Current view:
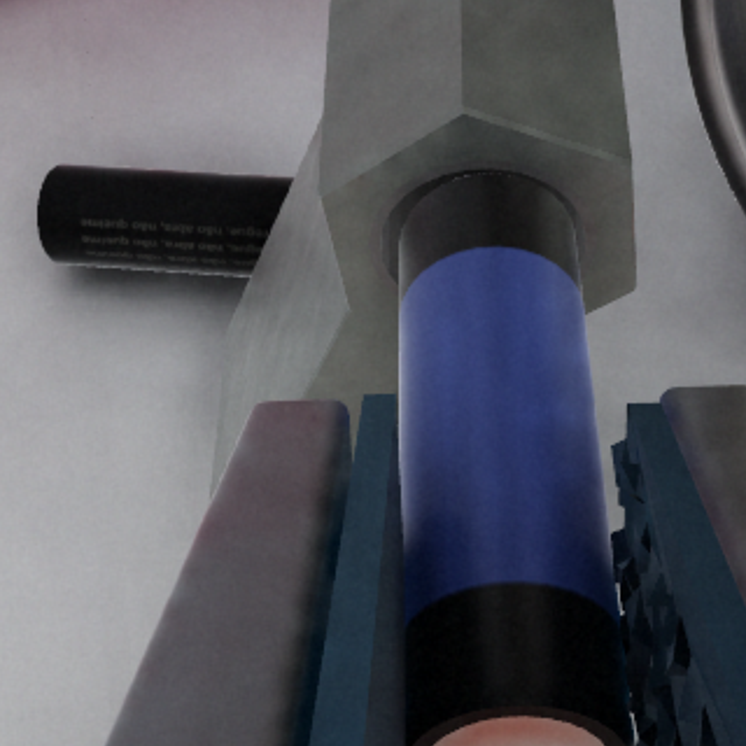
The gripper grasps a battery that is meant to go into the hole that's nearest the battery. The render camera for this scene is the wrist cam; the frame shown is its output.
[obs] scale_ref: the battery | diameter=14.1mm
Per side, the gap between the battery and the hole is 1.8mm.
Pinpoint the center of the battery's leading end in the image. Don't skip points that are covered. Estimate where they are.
(486, 229)
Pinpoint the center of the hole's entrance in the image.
(482, 246)
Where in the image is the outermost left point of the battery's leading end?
(403, 233)
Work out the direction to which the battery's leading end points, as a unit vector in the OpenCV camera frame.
[0.00, -0.74, 0.68]
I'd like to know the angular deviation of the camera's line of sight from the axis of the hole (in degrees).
45.2
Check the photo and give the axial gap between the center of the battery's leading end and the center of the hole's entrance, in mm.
4
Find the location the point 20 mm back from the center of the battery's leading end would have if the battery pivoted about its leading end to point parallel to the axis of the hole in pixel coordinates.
(492, 422)
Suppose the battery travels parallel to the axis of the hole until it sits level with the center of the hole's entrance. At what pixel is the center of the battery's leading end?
(485, 195)
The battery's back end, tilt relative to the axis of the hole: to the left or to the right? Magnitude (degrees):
0.9 deg right
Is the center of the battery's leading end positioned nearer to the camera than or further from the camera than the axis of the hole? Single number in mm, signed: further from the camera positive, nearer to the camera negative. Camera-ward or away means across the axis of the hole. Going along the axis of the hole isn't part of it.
-6
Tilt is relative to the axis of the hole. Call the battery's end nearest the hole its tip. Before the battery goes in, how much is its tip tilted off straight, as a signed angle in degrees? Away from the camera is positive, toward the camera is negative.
+5.8°
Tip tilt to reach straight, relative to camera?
5.8° toward the camera.
